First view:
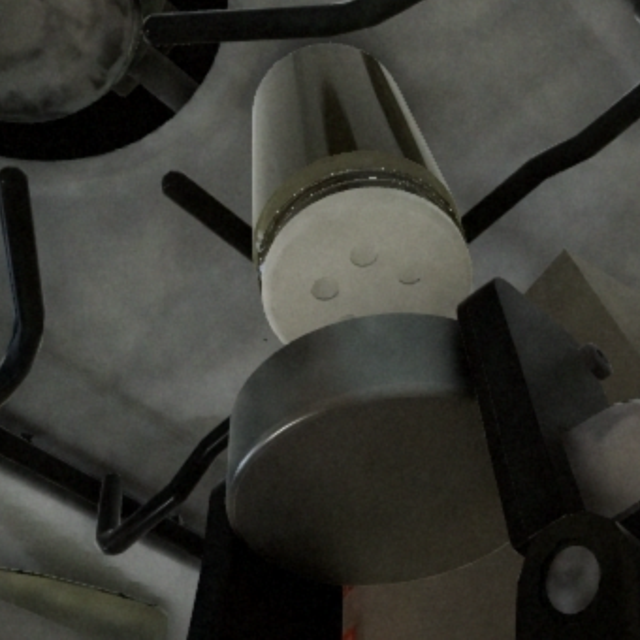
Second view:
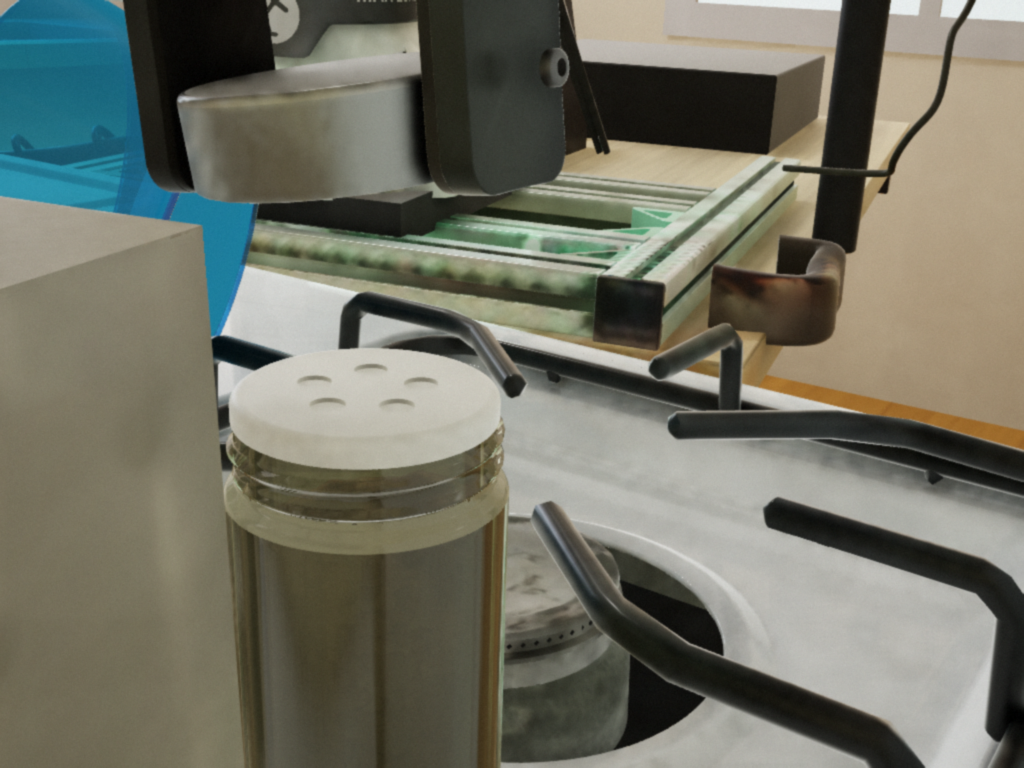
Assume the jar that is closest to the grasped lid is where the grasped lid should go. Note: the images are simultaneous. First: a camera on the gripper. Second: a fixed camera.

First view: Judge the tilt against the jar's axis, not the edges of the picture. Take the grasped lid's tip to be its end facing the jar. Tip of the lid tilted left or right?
Right
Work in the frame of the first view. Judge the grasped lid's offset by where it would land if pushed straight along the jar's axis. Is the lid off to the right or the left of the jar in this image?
The left
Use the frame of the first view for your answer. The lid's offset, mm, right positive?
-2 mm
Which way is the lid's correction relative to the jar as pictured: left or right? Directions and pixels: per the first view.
Right
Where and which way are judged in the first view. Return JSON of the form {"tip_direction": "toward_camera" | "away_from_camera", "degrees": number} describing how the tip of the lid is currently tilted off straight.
{"tip_direction": "toward_camera", "degrees": 8}
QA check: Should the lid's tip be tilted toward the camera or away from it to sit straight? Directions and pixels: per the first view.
The tip should be tilted 8° away from the camera.
